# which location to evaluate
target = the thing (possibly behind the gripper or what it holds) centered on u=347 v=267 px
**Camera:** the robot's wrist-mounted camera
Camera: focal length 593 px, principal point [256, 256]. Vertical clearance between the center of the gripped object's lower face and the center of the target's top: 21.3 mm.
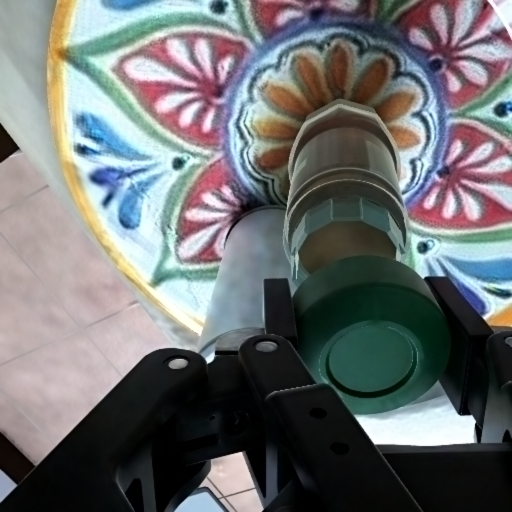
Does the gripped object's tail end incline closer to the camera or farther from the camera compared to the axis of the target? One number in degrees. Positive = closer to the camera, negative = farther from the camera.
1
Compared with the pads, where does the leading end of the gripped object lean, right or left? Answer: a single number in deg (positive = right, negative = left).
2
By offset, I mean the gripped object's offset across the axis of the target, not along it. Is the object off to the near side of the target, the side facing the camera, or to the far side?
far
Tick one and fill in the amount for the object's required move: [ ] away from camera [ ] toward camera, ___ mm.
Toward camera, 3.4 mm
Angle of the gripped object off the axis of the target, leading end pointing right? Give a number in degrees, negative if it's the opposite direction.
-6
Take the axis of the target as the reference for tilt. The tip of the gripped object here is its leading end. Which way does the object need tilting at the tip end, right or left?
Right
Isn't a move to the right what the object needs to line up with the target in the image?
No
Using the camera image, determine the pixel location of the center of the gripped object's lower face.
[360, 319]
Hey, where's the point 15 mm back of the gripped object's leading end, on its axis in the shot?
[369, 353]
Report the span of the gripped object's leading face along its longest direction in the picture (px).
149 px
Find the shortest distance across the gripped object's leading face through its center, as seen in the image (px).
121 px
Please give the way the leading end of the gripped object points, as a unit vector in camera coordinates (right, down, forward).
[0.00, -0.48, 0.88]
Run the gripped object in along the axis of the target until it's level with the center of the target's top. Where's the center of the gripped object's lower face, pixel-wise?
[356, 276]
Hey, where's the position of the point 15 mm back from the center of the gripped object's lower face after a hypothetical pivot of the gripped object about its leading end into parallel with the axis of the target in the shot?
[362, 355]
